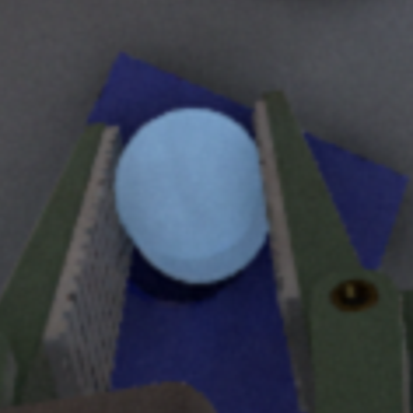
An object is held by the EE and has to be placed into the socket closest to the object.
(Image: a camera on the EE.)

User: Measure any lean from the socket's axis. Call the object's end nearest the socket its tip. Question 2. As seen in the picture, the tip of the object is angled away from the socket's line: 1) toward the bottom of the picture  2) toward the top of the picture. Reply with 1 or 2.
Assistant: 1
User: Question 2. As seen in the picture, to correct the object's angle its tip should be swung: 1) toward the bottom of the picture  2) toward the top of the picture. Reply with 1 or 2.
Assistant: 2
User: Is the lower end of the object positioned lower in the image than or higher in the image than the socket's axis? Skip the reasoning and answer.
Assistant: Higher
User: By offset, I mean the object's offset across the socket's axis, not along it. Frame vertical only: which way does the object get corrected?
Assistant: Toward the bottom
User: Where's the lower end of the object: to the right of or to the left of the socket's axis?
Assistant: Right
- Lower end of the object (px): (201, 205)
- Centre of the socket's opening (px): (176, 217)
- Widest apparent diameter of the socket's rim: 174 px
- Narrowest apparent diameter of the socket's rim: 160 px
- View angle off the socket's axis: 8 degrees
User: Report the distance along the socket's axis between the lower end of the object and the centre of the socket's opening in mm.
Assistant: Unclear when looking along the axis: about 0 to 11 mm. A side view would help.
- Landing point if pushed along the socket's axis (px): (204, 206)
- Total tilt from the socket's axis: 14 degrees
